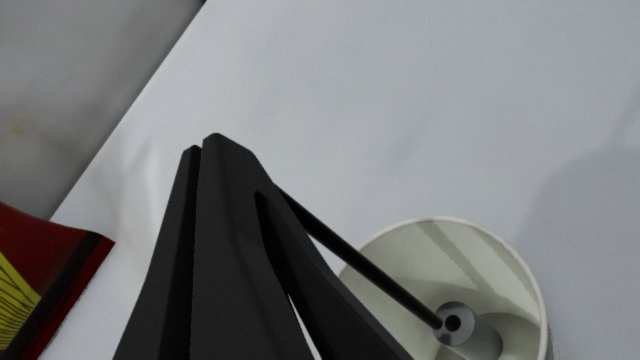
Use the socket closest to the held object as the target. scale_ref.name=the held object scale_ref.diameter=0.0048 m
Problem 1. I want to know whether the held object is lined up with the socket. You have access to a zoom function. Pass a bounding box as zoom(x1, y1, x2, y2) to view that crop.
zoom(370, 260, 470, 360)
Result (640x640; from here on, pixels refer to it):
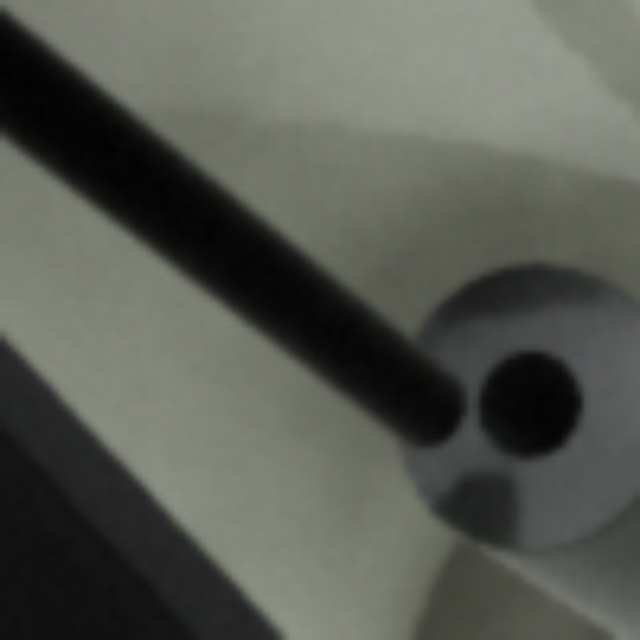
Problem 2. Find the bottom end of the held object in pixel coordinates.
(425, 405)
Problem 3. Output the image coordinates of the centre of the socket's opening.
(529, 404)
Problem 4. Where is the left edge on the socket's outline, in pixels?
(477, 412)
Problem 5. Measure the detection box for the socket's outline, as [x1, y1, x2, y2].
[478, 352, 581, 458]
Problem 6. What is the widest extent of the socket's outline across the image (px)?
110 px
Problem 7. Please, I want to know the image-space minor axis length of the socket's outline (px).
102 px
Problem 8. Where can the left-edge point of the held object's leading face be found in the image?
(383, 412)
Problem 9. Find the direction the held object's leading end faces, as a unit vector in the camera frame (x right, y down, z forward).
[0.53, 0.48, 0.70]
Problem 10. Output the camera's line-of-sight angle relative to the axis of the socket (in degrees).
24°
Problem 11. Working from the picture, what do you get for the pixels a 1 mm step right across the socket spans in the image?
17.1
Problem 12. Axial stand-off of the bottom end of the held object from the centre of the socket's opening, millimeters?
10.9 mm
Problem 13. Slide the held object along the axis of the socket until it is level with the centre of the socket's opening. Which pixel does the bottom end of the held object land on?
(495, 454)
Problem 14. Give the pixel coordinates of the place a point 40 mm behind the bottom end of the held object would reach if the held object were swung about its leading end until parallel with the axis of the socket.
(115, 188)
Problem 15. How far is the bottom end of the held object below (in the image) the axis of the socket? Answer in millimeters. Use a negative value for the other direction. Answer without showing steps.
2.5
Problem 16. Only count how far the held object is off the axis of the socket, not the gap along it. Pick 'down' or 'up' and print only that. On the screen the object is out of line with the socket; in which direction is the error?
down
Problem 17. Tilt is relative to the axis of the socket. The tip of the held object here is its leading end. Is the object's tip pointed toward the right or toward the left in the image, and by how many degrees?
Toward the right, 2°
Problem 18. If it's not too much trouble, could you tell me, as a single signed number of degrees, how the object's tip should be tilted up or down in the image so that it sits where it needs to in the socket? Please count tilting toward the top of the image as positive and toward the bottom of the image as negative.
+4°
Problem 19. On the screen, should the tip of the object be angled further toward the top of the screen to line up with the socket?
Yes
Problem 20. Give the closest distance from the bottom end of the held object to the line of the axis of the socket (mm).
3.4 mm
